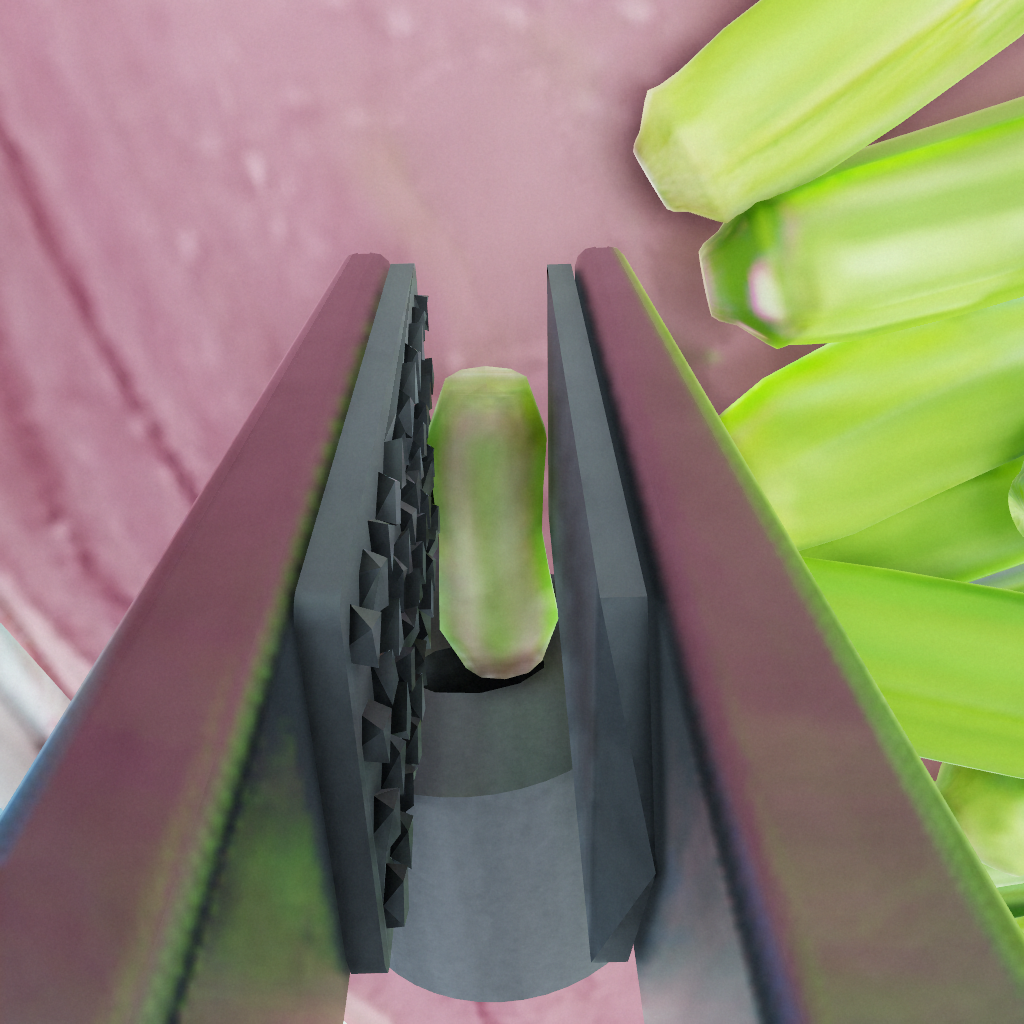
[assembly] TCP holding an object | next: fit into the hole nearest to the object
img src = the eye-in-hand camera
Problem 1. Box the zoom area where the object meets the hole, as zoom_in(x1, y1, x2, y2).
zoom_in(270, 300, 790, 820)
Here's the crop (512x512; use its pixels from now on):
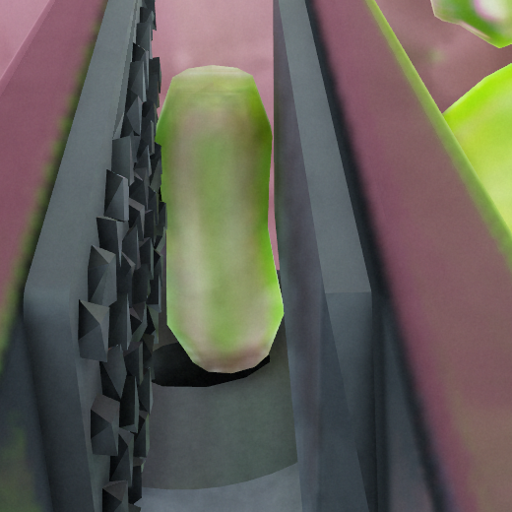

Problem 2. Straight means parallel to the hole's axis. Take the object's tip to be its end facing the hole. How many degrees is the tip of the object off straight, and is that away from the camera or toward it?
5°, away from the camera

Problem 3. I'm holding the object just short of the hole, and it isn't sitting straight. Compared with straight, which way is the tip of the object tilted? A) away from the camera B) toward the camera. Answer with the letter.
A

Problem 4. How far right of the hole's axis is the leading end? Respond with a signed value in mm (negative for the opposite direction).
3

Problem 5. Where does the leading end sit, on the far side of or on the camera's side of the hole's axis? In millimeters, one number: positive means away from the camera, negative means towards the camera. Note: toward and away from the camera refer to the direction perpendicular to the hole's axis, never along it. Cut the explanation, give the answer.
-1
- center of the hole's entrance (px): (203, 361)
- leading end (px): (230, 352)
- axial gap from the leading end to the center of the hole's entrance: 1 mm
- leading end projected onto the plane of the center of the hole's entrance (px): (231, 360)
